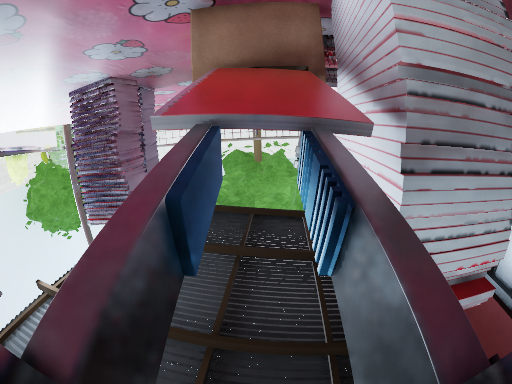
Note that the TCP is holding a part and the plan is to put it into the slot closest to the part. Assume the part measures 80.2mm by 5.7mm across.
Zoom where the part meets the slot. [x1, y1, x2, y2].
[170, 0, 380, 210]
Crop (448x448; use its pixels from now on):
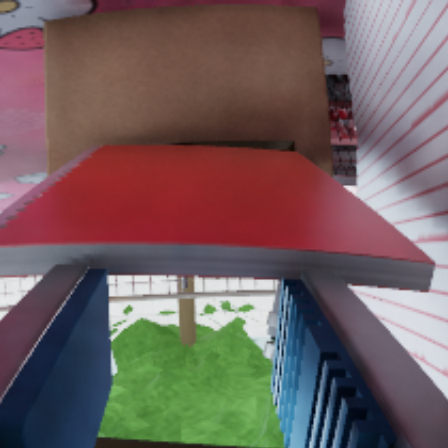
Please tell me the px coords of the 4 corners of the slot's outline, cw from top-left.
(85, 150), (294, 140), (296, 162), (86, 172)
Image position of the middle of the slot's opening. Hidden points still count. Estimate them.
(190, 153)
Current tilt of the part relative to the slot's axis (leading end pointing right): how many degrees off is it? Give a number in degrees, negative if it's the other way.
0
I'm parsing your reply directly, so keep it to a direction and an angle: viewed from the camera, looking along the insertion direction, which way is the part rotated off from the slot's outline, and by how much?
clockwise 5°
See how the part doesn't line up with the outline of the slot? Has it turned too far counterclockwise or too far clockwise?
clockwise
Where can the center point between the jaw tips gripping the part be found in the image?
(193, 329)
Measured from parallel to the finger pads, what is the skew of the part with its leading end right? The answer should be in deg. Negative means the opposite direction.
0
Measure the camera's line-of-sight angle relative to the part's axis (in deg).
8°
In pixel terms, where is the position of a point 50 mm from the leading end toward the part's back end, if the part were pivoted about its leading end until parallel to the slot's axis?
(196, 118)
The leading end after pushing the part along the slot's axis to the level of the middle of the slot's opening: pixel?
(194, 154)
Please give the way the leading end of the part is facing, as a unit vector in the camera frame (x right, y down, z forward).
[0.01, -0.59, 0.81]
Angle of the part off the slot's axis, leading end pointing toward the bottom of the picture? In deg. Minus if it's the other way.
-20
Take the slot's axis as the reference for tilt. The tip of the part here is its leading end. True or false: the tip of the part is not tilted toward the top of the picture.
False
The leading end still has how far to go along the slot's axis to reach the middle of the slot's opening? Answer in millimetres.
Hard to tell when looking along the axis: about 0 to 20 mm. A look from the side would help.
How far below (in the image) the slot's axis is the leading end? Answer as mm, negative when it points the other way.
0
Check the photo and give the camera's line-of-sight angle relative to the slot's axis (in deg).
12°
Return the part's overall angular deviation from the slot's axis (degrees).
20°
